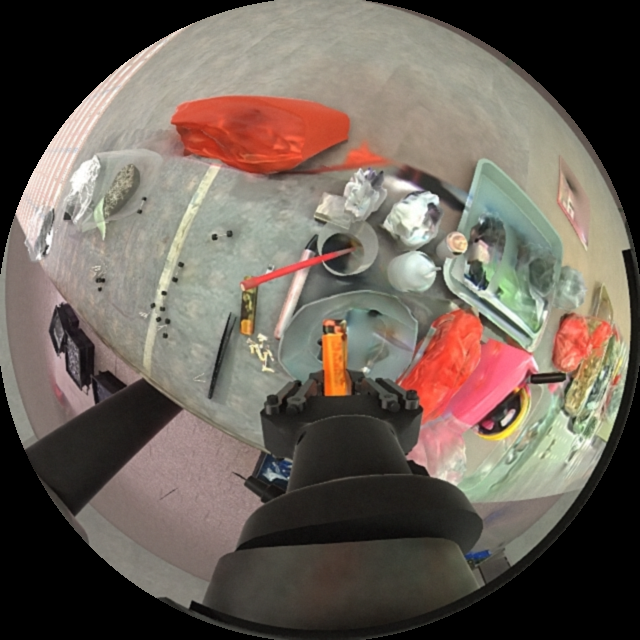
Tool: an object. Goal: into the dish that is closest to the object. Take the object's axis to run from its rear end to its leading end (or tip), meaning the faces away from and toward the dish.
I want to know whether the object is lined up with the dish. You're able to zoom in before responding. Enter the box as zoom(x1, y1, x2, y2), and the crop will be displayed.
zoom(180, 220, 450, 490)
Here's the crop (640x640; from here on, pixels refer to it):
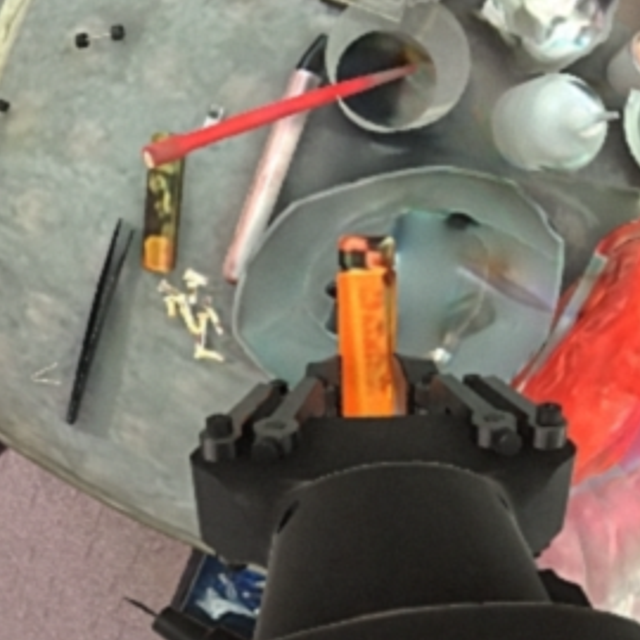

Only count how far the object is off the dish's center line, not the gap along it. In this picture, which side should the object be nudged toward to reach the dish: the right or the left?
It should be nudged toward the right.

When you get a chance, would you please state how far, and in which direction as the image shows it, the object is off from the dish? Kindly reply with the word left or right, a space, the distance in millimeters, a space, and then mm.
left 19.7 mm
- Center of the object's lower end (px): (366, 327)
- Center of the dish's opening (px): (403, 299)
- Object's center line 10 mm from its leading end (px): (367, 335)
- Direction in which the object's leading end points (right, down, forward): [0.03, -0.15, 0.99]
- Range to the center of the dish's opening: 25.9 cm

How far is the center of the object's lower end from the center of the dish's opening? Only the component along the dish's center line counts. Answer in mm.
Can't tell exactly at this size: probably 18 to 45 mm. A closer look would settle it.
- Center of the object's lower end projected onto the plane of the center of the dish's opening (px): (364, 309)
